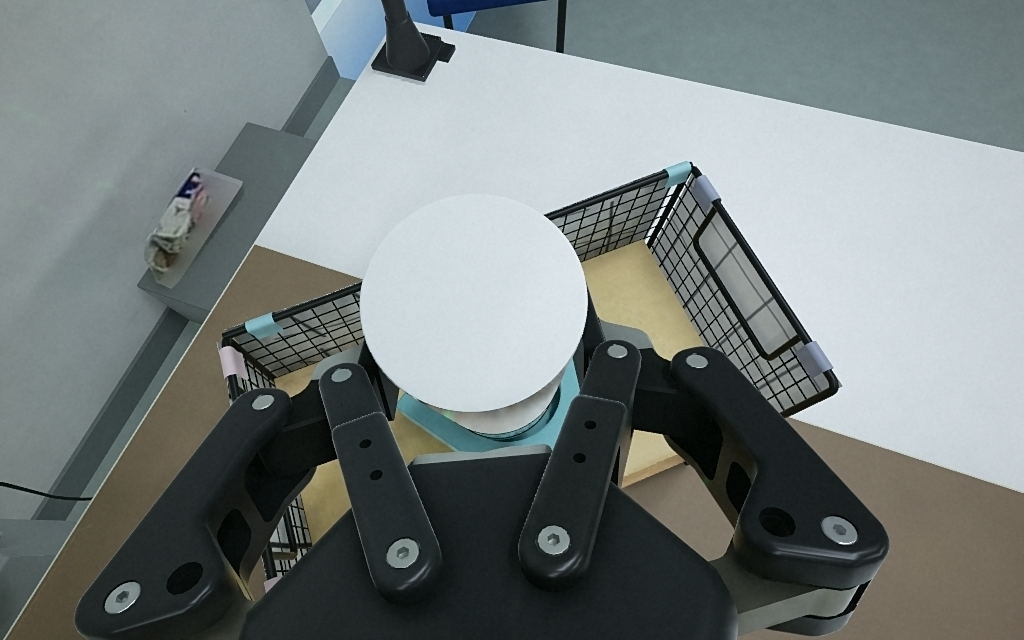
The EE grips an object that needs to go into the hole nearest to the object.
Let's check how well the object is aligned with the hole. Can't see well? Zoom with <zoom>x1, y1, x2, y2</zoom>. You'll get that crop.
<zoom>220, 70, 780, 630</zoom>
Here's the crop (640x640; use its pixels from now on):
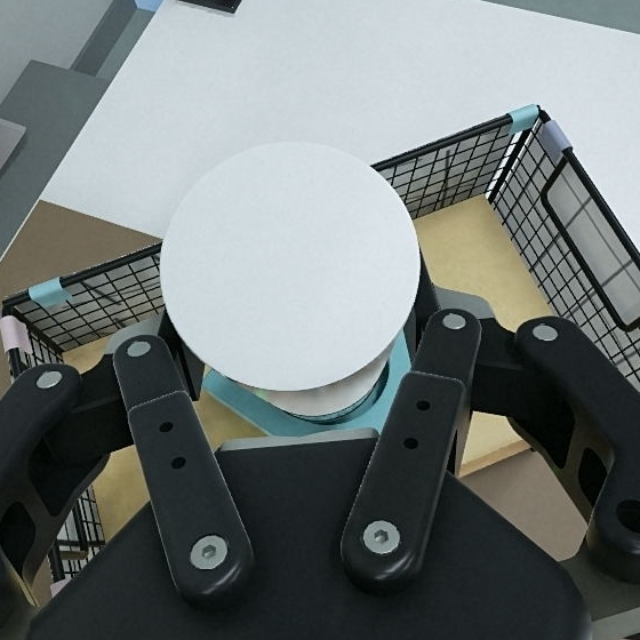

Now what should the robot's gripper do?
Tilt the object's tail end 8.7 degrees further from the camera, pivoting on its lower end. Move the object 4.0 mm to the right. Then push it straight in.
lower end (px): (319, 359)
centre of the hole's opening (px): (328, 362)
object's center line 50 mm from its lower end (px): (314, 345)
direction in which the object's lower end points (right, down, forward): [0.01, 0.24, 0.97]
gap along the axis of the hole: 10.5 mm
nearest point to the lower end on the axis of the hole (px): (326, 357)
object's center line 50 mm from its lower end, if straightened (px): (311, 328)
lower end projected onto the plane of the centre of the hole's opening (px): (320, 365)
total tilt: 8.7 degrees
